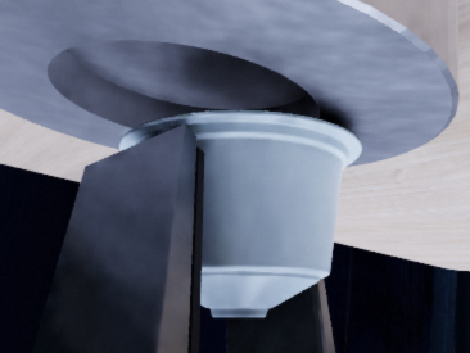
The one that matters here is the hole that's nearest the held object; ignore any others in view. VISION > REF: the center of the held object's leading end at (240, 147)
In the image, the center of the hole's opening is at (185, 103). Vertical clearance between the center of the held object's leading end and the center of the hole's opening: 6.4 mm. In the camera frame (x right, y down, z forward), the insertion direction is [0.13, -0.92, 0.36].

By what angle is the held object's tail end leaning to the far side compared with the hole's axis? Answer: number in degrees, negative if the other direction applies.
-2
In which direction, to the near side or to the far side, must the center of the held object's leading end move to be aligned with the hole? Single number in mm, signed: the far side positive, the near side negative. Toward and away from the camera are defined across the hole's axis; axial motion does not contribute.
-6
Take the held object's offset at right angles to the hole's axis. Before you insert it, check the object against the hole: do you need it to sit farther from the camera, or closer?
Closer
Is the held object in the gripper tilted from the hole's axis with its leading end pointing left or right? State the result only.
Left
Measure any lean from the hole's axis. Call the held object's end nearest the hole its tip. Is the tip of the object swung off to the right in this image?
No.
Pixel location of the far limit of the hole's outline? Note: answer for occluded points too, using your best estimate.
(185, 140)
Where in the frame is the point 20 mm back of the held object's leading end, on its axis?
(239, 236)
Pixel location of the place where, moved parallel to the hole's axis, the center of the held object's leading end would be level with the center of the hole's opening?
(244, 120)
